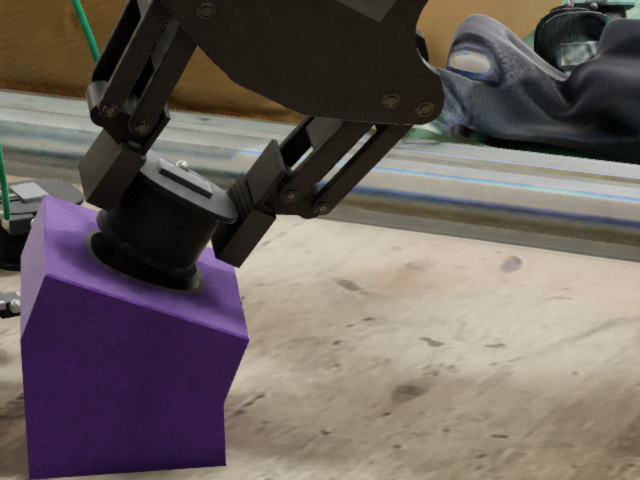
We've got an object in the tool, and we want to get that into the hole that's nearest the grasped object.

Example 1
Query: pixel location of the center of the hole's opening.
(144, 260)
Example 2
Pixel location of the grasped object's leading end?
(144, 246)
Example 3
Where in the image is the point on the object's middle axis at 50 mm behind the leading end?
(233, 93)
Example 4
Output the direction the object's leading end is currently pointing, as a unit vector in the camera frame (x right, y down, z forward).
[-0.50, 0.84, 0.22]
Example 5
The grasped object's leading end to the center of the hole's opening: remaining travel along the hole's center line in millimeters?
6 mm
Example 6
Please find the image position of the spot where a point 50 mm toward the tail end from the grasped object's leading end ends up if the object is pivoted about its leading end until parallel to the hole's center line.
(207, 84)
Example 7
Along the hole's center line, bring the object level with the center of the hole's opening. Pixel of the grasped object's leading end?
(138, 263)
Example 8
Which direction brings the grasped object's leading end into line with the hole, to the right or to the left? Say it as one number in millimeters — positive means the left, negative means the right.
-1
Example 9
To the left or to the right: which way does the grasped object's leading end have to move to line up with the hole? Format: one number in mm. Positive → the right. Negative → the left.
1
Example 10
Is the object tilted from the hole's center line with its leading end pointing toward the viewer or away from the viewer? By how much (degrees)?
toward, 4.4 deg
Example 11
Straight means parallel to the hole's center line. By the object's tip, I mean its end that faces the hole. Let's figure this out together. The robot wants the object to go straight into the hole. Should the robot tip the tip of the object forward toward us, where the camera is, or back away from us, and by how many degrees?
Back away from us, 4.4 degrees.
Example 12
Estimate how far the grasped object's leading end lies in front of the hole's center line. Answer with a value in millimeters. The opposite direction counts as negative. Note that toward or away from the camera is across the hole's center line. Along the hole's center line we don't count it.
4
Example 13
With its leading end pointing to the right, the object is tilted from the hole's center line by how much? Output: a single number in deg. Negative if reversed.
-8.7
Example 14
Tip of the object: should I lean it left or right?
Right.
